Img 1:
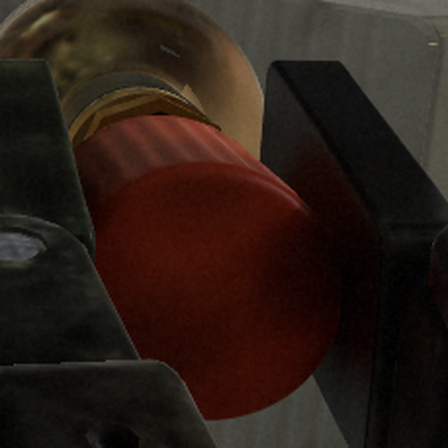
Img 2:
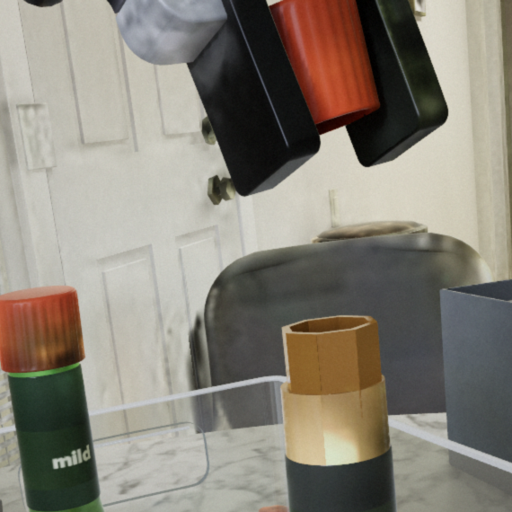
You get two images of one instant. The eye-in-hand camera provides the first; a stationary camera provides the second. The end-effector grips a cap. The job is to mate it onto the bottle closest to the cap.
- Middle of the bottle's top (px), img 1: (156, 181)
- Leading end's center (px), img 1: (159, 231)
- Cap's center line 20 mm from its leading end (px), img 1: (207, 311)
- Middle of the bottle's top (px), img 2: (328, 324)
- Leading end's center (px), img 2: (319, 129)
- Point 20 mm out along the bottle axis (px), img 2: (319, 219)
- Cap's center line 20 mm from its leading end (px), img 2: (287, 21)
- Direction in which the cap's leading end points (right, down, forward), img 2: [0.32, 0.94, 0.15]
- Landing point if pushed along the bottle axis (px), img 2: (336, 321)
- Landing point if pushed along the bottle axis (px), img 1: (135, 190)

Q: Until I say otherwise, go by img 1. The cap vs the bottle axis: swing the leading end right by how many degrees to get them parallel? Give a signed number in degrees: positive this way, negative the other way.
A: 7

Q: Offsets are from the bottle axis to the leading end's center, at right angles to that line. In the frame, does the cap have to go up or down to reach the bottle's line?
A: It has to go up in the frame.

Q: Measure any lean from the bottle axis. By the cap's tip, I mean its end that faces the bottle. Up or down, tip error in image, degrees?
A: Up 12°

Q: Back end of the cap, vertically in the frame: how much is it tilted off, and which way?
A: 12°, down
